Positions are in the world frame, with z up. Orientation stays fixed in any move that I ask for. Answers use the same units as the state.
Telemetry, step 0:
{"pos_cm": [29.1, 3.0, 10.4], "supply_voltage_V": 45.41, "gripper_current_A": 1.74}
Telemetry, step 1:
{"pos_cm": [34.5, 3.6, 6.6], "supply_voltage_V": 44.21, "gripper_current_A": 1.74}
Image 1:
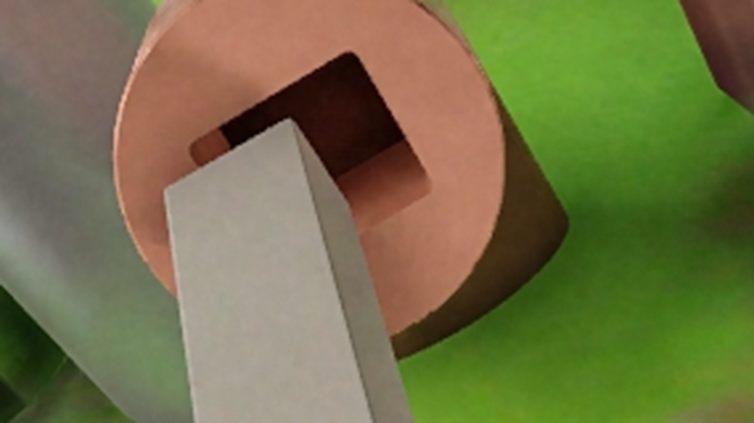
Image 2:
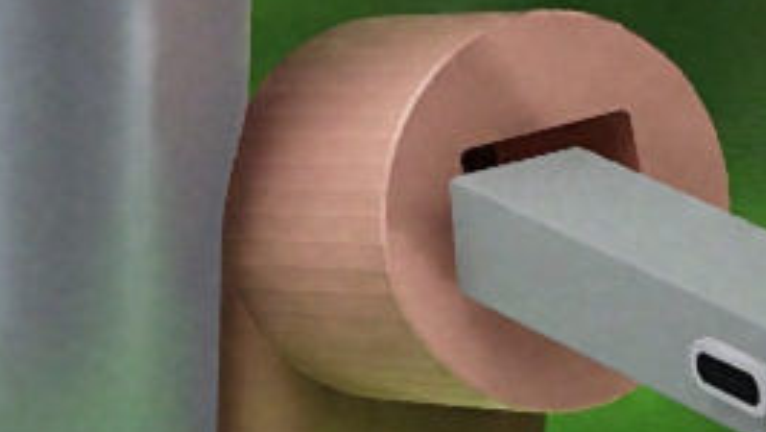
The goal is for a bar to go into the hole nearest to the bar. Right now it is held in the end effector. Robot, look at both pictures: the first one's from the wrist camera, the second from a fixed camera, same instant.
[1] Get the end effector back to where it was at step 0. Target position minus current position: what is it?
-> [-5.4, -0.6, 3.8]
